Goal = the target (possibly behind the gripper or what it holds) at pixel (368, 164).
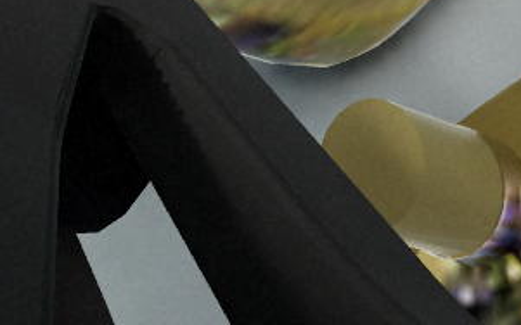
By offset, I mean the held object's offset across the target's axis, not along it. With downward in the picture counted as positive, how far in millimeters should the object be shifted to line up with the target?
-3.0 mm
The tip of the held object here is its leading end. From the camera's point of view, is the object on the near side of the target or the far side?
The near side.
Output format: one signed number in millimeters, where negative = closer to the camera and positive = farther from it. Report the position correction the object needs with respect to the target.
2.3
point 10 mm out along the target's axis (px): [291, 140]
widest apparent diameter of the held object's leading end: 218 px
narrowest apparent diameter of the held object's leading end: 110 px
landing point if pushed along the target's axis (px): [382, 206]
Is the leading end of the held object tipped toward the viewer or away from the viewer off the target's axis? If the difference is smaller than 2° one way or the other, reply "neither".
toward
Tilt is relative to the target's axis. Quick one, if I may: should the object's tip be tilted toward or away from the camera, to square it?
Away
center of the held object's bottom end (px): [115, 128]
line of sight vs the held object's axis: 59°
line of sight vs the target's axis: 40°
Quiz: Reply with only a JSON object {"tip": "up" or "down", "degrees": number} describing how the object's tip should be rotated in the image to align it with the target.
{"tip": "up", "degrees": 6}
